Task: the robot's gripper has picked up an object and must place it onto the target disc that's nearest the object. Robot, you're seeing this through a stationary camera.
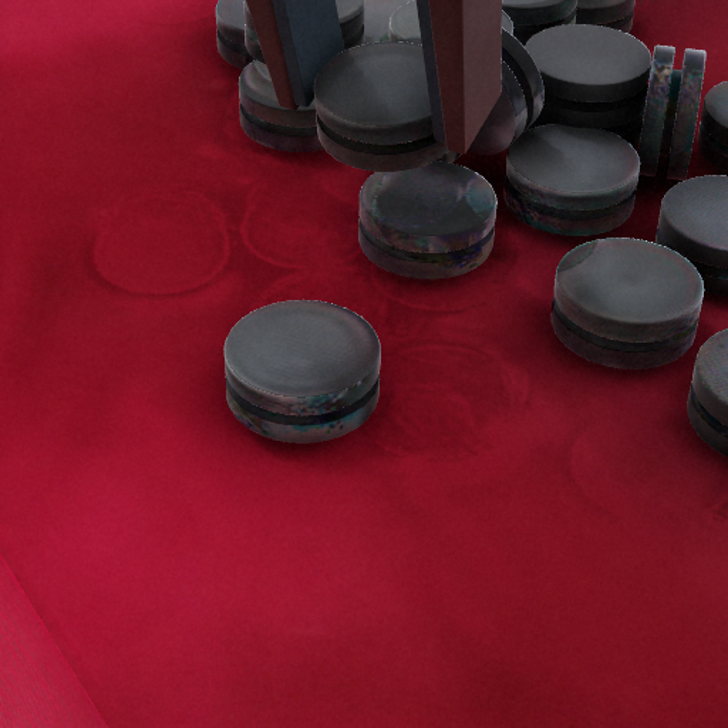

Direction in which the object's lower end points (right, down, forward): [0.05, 0.71, 0.71]
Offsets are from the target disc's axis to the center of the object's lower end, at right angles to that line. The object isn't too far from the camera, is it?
No, it isn't.
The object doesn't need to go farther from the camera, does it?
Yes, it does.
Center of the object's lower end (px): (389, 128)
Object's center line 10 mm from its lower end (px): (387, 92)
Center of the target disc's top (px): (428, 196)
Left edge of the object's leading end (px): (317, 129)
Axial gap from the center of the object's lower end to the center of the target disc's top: 20.4 mm
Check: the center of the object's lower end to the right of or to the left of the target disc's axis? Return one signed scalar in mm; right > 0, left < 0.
-9.8
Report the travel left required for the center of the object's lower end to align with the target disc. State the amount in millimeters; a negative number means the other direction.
-9.8
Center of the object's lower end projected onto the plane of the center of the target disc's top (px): (386, 202)
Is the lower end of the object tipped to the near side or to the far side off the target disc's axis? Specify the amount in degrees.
6° to the far side
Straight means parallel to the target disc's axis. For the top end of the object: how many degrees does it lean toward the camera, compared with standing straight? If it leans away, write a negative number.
+6°
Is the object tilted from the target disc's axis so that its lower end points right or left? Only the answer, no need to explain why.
Right
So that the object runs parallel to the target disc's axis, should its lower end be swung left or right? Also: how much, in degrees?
3° left
